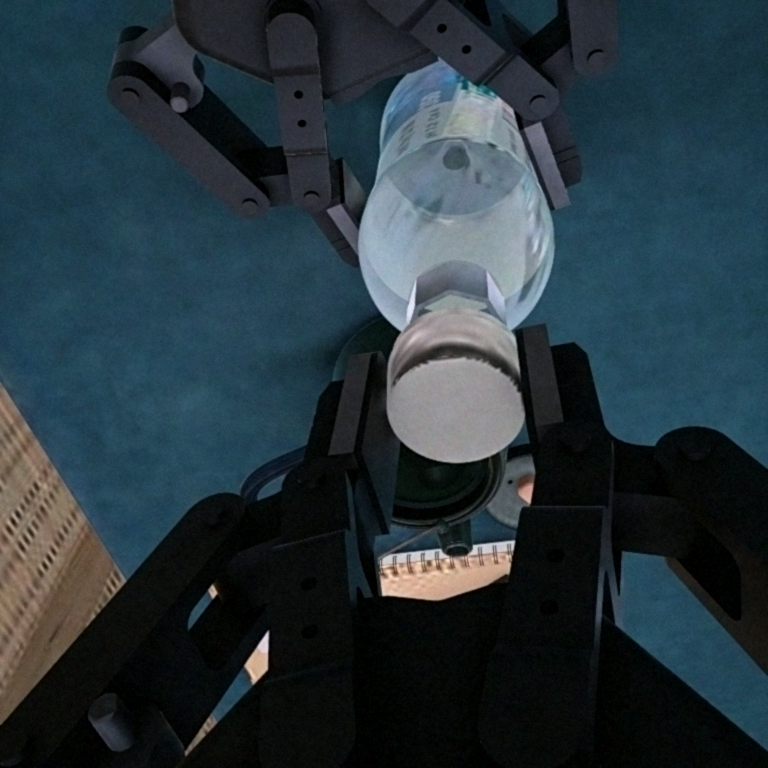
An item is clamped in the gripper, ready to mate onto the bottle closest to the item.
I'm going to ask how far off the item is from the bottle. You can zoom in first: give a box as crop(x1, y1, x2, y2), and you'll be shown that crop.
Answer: crop(360, 190, 590, 420)
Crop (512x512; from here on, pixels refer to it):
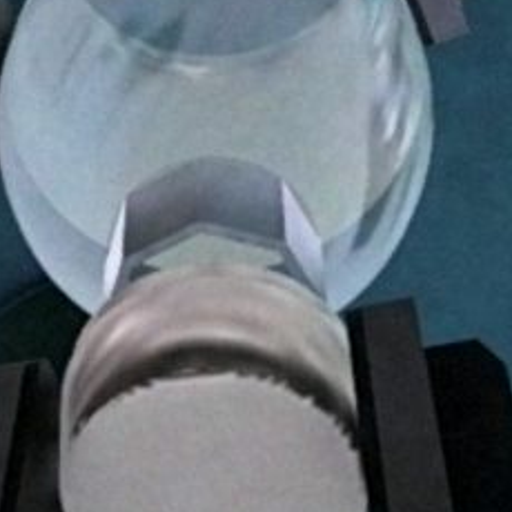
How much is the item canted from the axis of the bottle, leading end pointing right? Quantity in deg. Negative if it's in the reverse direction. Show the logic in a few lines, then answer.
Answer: Leading end at (213, 382)
10 mm back along its center line: (214, 440)
If it were straight, that would be at (213, 438)
The difference has a component of 0.4 px right
At about 10.08 px/mm, that's 0.4 / 10.08 = 0.0 mm
Its tail end leans asin(0.0 / 10) = 0° that way
Answer: 0
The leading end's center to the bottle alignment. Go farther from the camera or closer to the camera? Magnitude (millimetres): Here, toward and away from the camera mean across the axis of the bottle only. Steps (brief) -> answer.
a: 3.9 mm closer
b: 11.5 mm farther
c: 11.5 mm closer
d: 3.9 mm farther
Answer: Leading end at (213, 382), bottle at (212, 321)
Gap along the axis ≈ 18.1 mm
Pushed straight on, it lands at (213, 292)
Its miss has a component of 29.3 px closer to the camera
Scale that way ≈ 7.6 px/mm
Offset = 29.3 / 7.6 = 3.9 mm
Answer: d
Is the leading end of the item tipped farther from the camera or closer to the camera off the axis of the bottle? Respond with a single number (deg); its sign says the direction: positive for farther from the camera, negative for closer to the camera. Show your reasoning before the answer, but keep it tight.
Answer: If it were straight, the item would be seen about 34° from end-on
It's seen about 35° from end-on
Its tail end leans 35 - 34 = 1° farther from the camera, so its leading end points closer to the camera
Answer: -1
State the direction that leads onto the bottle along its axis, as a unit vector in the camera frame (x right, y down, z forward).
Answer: [0.07, -0.58, 0.81]
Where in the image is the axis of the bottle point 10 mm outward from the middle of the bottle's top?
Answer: (212, 370)
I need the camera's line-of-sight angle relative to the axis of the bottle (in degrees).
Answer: 32
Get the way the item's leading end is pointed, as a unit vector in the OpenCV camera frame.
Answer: [0.06, -0.59, 0.80]
